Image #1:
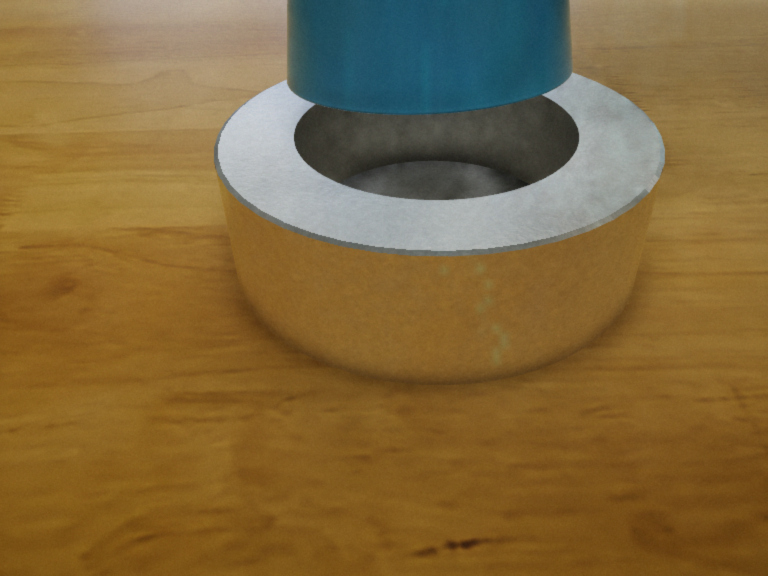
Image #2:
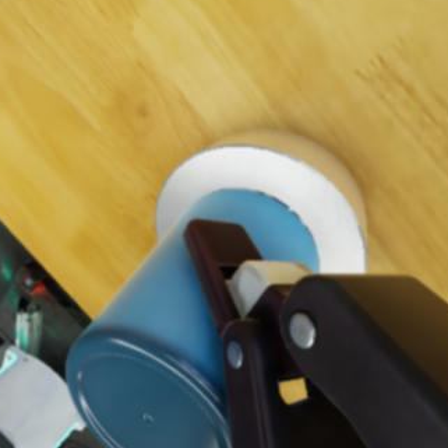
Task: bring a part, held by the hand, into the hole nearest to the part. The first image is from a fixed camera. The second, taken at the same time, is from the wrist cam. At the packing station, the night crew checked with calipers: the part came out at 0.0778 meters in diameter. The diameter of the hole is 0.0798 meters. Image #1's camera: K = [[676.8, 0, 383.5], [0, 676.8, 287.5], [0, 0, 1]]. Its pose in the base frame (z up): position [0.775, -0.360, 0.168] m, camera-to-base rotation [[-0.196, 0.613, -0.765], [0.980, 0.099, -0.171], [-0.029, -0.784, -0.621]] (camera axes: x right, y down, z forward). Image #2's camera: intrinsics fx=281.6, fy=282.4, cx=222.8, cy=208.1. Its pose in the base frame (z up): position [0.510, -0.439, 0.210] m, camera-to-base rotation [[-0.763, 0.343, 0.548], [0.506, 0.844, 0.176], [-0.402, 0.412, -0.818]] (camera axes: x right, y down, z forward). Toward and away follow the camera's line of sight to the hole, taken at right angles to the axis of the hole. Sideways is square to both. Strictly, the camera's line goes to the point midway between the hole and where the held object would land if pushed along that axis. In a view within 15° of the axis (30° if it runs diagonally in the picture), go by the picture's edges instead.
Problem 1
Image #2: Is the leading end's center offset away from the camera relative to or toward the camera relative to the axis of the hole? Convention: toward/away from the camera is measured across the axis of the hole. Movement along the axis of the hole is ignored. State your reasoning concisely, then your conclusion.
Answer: Image #2: leading end at (240, 261), hole at (245, 253)
Image #1: leading end at (427, 70), hole at (434, 127)
Let g be the gap along the axis, d the offset away from image #2's camera, and s the offset to the right in image #2
s ≈ 0.2 mm
In image #2 it looks 4.9 mm out along the axis: 0.64 g + 0.77 d = 4.9
In image #1 it looks 15.3 mm out along the axis: 0.91 g - 0.38 d + 0.18 s = 15.3
Solving: g = 14.4 mm, d = -5.6 mm
Answer: toward

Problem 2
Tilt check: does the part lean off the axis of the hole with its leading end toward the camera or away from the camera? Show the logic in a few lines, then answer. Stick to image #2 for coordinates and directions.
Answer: If it were straight, the part would be seen about 41° from end-on
It's seen about 35° from end-on
Its tail end leans 41 - 35 = 6° toward the camera, so its leading end points away from the camera
Answer: away
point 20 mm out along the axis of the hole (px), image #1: (435, 57)
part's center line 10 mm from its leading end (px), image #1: (426, 32)
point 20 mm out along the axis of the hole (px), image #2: (232, 274)
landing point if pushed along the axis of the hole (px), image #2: (249, 246)
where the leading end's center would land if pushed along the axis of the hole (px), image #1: (427, 119)
